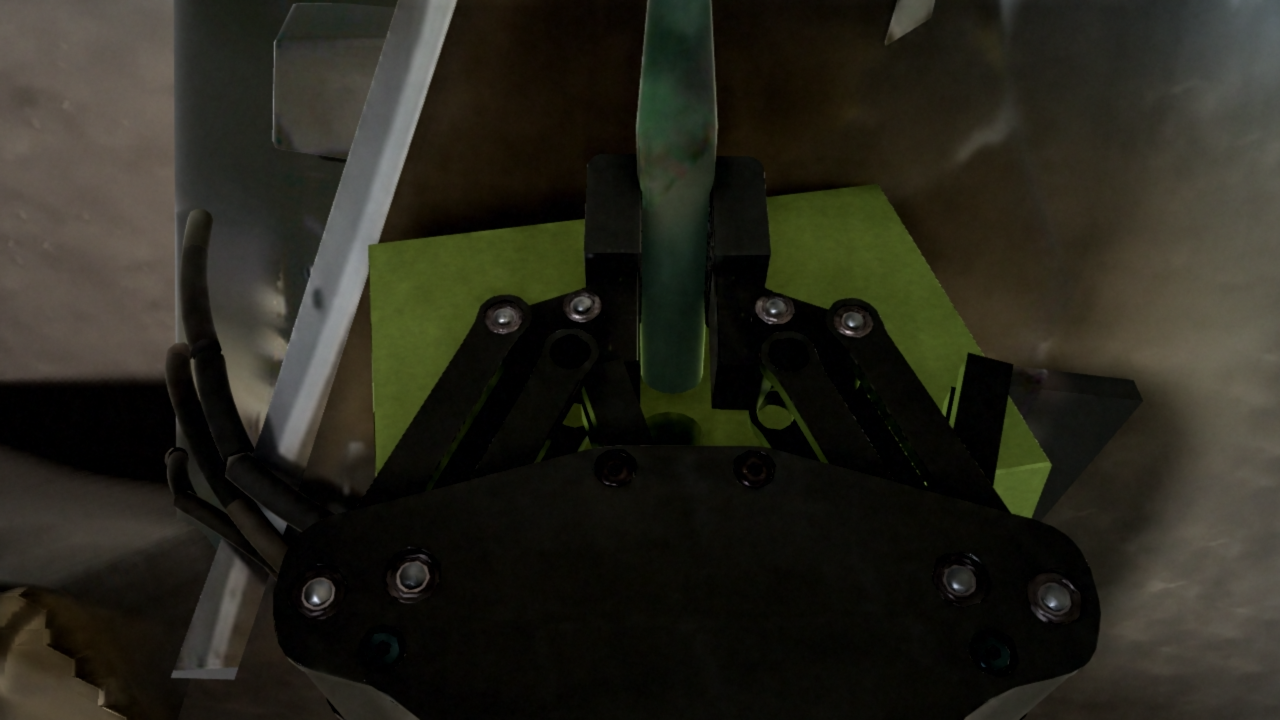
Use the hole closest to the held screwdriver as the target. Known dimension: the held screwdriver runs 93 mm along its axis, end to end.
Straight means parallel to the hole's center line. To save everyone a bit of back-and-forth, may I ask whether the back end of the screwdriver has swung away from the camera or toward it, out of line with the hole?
Away
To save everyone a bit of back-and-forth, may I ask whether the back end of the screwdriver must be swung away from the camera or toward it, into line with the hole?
Toward
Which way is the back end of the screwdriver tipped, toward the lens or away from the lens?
Away from the lens
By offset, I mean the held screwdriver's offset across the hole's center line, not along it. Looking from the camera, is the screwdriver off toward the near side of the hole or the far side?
Far side
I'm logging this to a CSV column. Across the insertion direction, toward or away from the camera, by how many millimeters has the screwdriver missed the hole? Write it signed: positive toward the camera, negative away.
-0.7
